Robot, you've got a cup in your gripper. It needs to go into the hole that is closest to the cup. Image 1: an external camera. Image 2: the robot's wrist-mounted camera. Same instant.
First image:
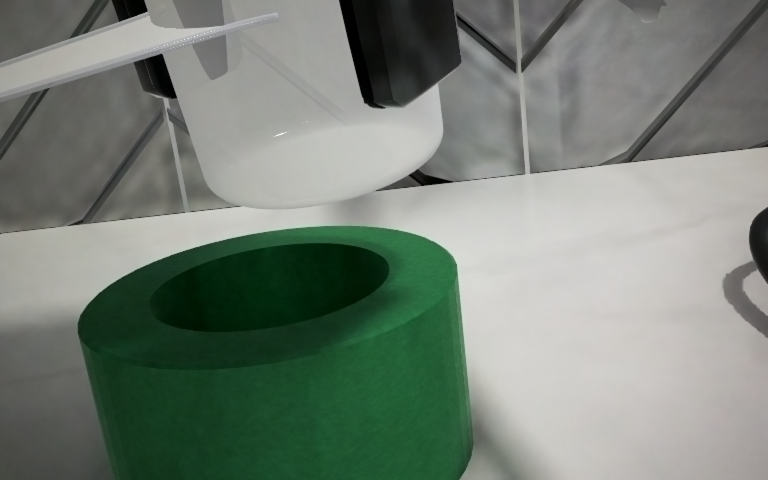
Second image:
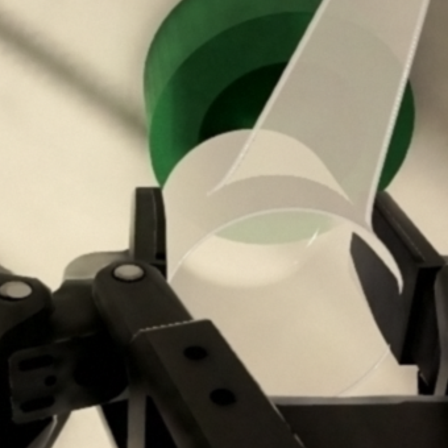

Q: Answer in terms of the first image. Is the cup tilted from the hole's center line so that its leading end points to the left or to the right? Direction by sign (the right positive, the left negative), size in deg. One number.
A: 5

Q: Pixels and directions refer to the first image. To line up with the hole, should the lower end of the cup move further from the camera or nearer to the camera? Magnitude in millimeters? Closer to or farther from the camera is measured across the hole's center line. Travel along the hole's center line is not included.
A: Further, 5 mm

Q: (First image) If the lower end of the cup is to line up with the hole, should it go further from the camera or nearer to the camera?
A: Further

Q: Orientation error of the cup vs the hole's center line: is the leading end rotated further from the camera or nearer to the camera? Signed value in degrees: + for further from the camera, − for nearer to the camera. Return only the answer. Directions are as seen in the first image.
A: 8

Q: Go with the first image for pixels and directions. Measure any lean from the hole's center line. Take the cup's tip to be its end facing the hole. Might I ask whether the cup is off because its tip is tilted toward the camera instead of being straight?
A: No

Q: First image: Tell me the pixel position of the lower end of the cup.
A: (326, 162)

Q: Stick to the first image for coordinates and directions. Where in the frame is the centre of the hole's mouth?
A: (270, 282)

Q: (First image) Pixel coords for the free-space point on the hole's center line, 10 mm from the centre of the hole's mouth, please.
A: (262, 233)

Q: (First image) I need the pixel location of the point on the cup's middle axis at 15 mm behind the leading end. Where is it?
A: (309, 84)

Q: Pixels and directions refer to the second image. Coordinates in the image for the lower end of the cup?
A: (245, 207)

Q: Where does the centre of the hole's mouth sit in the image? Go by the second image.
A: (282, 140)

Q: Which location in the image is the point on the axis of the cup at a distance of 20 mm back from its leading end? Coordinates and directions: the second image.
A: (258, 247)

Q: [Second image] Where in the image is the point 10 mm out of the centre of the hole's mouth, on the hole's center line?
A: (290, 160)

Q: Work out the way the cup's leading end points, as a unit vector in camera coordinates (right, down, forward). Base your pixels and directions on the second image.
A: [-0.05, -0.42, 0.91]

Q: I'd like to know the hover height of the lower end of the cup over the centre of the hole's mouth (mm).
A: 23 mm

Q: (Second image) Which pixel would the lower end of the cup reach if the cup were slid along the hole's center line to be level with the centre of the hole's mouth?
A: (232, 159)

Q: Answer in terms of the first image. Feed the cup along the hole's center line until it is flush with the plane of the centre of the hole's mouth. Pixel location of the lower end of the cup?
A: (343, 279)
